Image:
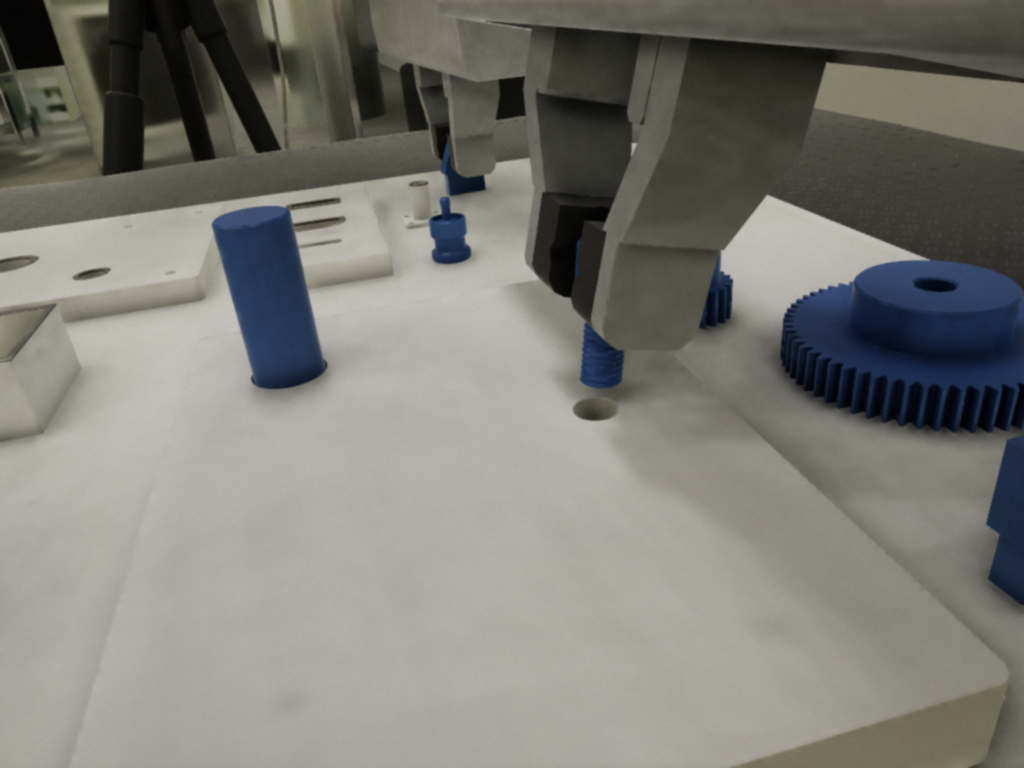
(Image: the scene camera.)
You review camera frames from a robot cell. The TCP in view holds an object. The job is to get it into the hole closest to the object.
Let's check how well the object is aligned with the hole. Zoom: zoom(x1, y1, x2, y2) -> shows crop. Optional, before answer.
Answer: zoom(550, 320, 680, 450)
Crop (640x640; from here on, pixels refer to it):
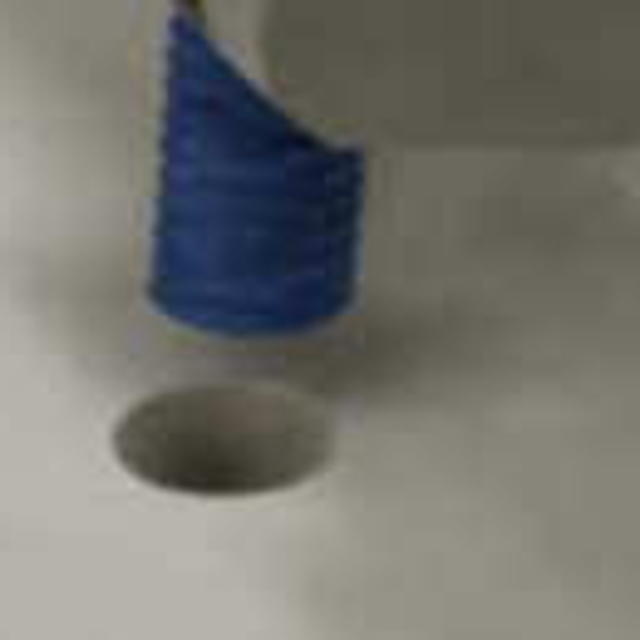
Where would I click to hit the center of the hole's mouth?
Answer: (228, 434)
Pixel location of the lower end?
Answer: (250, 292)
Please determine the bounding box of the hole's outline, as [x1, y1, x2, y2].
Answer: [115, 379, 343, 492]
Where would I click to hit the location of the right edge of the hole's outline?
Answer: (343, 430)
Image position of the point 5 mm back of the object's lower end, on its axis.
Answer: (260, 178)
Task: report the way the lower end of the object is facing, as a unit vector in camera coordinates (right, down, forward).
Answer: [-0.02, 0.89, 0.45]
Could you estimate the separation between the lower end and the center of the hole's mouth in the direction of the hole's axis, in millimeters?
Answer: 4 mm
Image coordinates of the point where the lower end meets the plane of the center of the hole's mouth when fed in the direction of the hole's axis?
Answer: (253, 371)
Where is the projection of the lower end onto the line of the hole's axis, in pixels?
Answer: (224, 353)
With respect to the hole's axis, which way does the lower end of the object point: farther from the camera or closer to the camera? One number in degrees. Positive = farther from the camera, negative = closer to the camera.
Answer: -1.3
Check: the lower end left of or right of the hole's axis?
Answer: right
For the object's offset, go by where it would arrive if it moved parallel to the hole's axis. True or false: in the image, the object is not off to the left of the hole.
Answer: True
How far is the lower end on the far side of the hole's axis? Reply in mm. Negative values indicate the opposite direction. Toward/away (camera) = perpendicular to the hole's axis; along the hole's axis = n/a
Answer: 5
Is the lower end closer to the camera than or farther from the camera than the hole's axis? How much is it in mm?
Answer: farther, 5 mm
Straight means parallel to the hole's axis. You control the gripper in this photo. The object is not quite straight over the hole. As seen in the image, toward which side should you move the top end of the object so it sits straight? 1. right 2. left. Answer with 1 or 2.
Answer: 2
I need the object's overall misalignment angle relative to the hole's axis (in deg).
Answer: 6.5°
